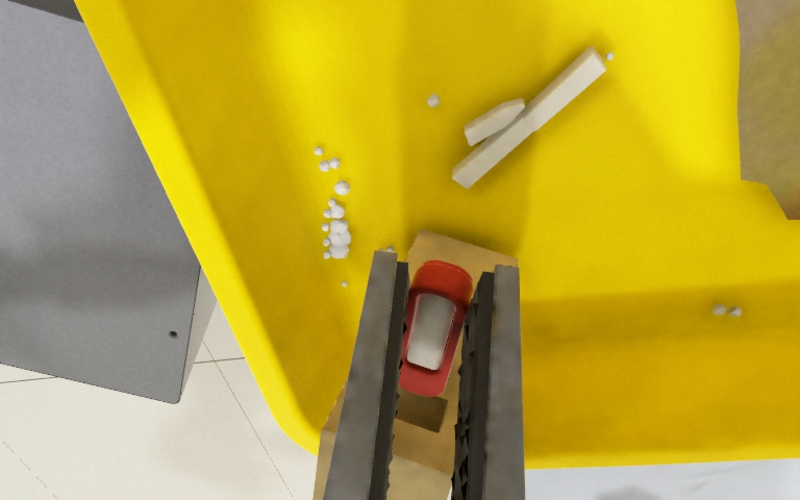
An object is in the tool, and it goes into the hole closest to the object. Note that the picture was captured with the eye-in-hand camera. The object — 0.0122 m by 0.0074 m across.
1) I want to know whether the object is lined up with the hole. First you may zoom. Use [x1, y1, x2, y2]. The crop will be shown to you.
[200, 190, 490, 480]
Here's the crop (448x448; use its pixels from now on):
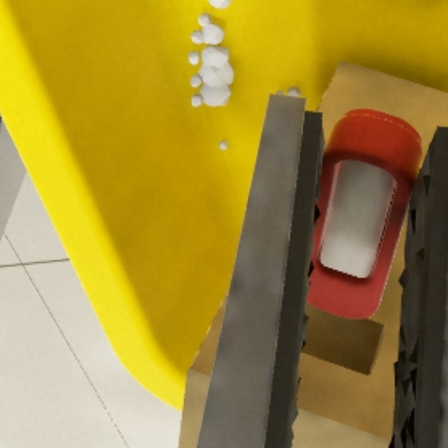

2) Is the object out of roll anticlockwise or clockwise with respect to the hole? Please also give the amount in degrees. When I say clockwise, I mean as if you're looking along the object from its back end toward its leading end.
2° anticlockwise

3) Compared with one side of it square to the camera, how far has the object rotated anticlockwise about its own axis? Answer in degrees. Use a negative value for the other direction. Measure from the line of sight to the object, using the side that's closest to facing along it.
-4

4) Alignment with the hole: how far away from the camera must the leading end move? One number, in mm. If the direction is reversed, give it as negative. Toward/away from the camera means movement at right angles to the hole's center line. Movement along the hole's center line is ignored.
1.8

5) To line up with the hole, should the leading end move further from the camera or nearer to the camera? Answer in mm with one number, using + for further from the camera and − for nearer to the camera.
1.8

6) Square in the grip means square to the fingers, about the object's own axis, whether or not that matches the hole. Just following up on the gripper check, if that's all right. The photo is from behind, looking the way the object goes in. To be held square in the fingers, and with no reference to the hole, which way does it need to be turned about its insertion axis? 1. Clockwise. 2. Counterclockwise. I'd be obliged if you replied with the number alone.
2

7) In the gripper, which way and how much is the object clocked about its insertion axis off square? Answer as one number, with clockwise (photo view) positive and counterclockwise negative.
12°

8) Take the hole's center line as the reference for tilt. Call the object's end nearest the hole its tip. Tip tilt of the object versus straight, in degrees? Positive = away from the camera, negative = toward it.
+9°
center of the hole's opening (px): (333, 334)
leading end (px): (339, 294)
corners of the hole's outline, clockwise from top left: (297, 294), (387, 325), (370, 376), (276, 343)
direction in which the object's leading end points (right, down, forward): [-0.10, 0.64, 0.76]

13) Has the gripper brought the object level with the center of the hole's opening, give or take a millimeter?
no
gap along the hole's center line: 11.8 mm
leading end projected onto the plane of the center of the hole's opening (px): (327, 342)
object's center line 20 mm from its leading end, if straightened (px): (362, 201)
